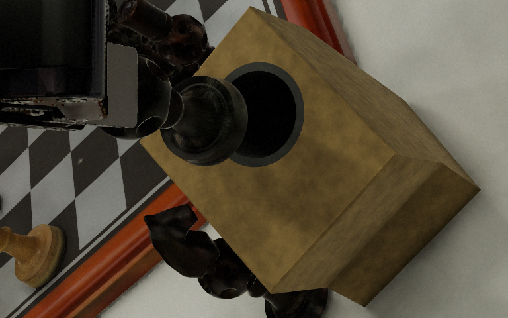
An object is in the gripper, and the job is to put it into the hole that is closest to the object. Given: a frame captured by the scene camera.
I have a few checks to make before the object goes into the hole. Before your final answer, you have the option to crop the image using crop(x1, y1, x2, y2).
crop(100, 0, 390, 290)
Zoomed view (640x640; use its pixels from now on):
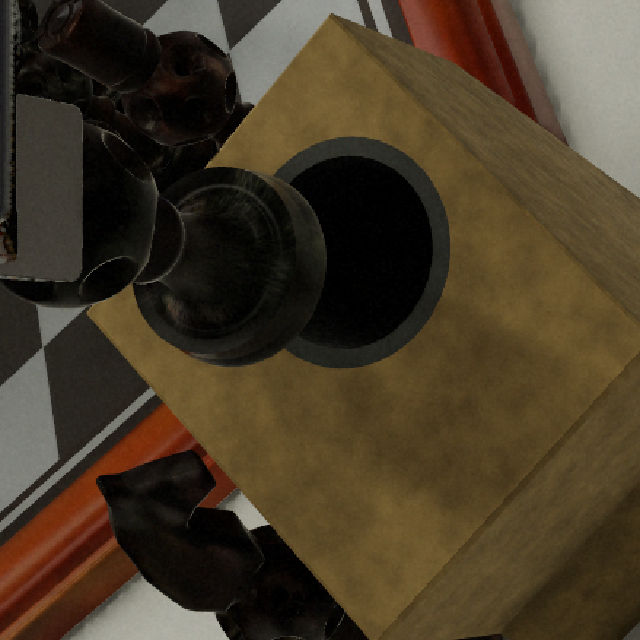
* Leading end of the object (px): (241, 270)
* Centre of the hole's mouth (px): (344, 252)
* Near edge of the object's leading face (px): (326, 287)
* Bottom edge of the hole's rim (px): (326, 347)
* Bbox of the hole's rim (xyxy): [260, 156, 432, 349]
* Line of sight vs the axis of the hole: 27.7°
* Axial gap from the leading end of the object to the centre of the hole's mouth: 28.2 mm
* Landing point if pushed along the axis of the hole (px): (327, 285)
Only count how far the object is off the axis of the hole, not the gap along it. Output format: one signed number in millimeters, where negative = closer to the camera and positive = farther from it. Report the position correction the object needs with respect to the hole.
-2.0
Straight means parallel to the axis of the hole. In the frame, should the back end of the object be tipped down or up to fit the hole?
down
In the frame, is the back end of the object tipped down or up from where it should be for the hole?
up
